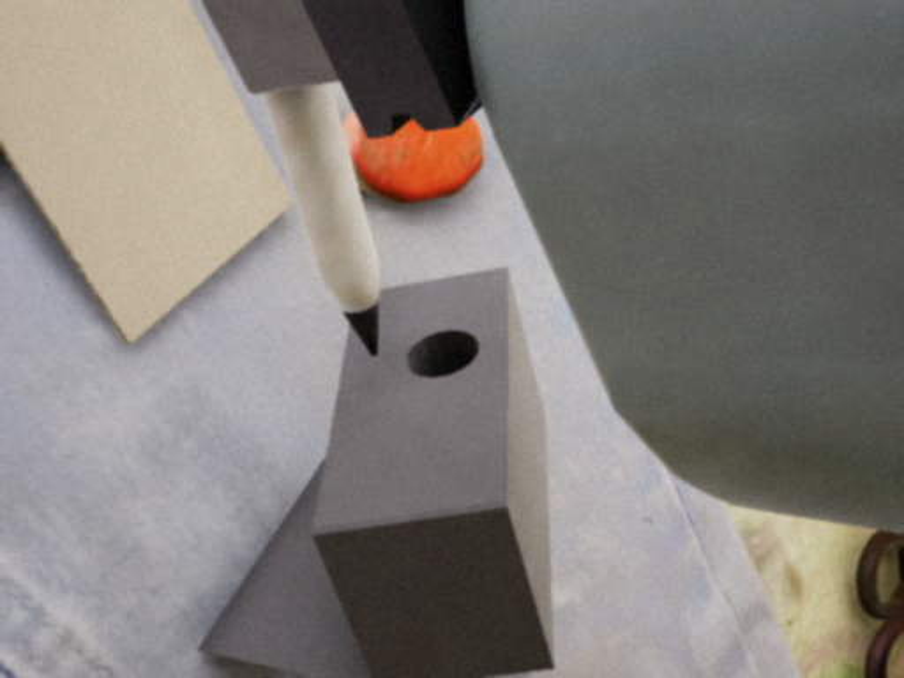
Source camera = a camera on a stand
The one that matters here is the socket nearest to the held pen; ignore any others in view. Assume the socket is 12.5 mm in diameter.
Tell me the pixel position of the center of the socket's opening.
[442, 353]

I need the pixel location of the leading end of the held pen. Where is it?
[375, 357]

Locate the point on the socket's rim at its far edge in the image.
[435, 333]

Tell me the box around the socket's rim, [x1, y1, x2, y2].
[406, 330, 478, 377]

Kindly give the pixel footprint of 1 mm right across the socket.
5.9

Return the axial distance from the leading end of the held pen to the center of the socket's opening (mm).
3.9 mm

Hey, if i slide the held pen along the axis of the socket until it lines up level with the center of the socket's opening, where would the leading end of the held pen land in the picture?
[381, 375]

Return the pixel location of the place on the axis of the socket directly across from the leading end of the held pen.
[436, 335]

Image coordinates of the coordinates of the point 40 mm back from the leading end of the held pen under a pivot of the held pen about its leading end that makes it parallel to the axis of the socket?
[302, 146]

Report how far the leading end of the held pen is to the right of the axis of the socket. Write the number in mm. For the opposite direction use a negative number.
-10.9

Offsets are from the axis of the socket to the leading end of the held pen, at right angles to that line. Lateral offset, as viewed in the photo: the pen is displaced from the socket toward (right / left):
Left

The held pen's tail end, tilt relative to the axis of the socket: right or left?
right

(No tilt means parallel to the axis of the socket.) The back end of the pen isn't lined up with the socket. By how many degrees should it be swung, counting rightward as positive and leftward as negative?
-2°

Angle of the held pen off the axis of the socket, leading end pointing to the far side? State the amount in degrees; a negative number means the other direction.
3

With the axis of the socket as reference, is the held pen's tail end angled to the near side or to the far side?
near side

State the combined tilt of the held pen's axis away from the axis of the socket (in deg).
3°
